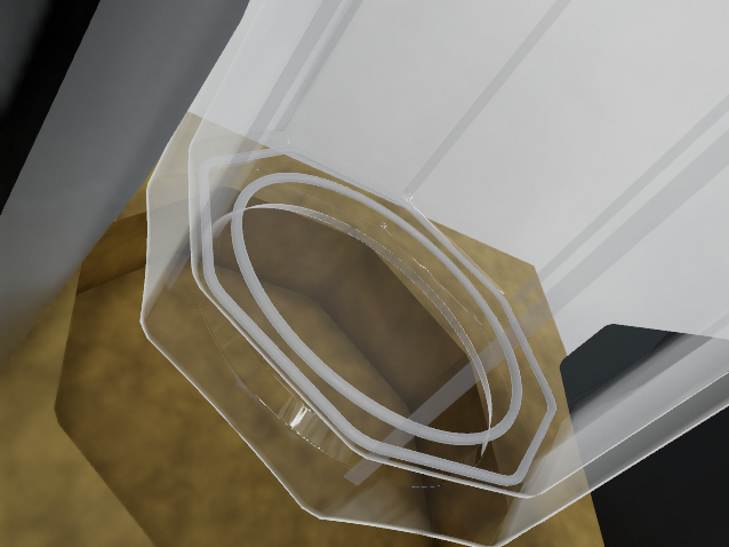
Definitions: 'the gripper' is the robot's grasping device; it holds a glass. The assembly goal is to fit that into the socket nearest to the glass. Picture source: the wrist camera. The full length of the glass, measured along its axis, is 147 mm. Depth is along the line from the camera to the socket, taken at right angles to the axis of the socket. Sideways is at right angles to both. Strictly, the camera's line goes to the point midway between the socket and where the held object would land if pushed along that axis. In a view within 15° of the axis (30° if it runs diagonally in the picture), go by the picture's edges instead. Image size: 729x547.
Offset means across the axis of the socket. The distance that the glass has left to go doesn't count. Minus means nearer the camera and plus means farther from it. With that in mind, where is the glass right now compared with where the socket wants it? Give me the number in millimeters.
+5.6 mm

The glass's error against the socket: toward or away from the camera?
Away

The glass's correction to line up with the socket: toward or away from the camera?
Toward

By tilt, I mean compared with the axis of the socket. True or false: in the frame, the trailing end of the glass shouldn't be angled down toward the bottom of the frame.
False

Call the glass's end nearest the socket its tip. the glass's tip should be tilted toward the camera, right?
no

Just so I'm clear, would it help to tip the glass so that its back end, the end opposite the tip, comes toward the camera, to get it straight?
Yes

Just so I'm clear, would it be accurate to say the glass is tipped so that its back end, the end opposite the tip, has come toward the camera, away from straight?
No

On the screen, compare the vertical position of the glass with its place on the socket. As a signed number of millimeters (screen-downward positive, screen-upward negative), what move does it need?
+1.0 mm

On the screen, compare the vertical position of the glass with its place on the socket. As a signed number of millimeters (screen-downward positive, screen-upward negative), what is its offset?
-1.0 mm
